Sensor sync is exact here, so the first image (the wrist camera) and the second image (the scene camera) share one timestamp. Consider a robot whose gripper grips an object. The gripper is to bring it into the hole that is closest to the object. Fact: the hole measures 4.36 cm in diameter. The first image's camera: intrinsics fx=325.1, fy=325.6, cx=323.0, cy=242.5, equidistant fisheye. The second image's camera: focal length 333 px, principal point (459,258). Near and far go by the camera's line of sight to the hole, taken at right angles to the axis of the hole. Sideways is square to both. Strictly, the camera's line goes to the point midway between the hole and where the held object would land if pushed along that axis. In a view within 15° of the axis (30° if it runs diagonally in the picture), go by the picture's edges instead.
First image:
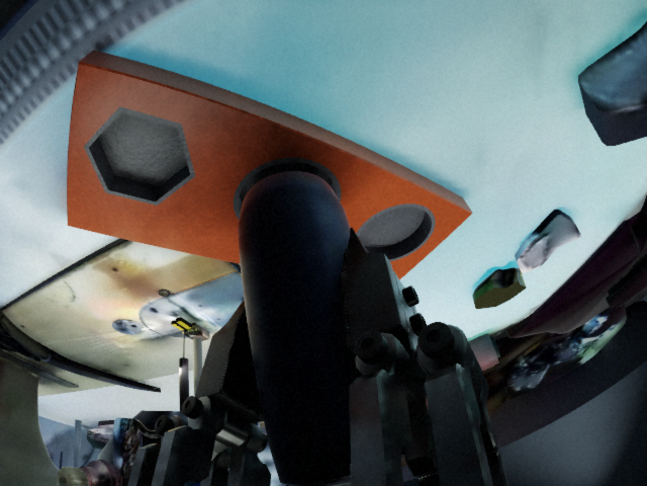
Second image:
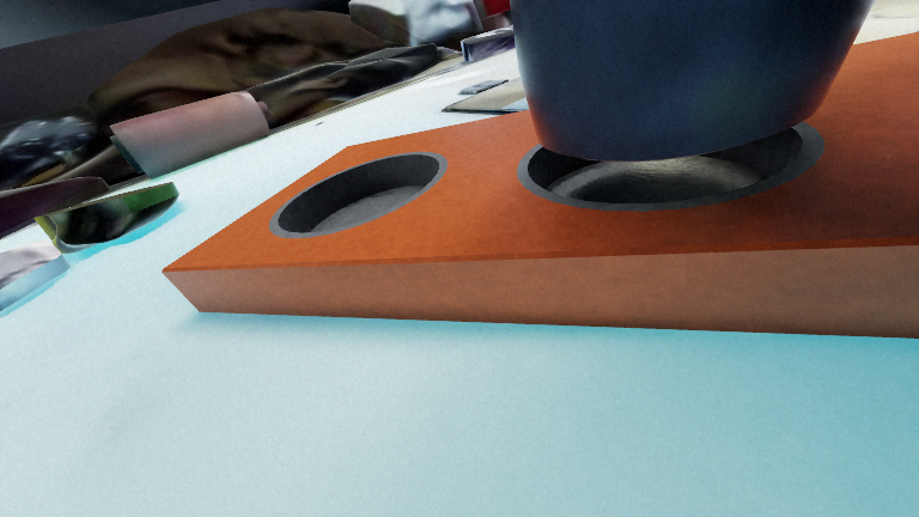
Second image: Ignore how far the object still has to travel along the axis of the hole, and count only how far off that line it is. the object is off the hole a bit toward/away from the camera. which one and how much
toward, 1.8 mm
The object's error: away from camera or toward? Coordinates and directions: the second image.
Toward the camera.
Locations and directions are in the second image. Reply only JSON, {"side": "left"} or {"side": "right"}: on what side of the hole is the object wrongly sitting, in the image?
{"side": "right"}
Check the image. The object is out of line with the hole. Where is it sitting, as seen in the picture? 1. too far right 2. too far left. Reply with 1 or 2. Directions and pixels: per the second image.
1
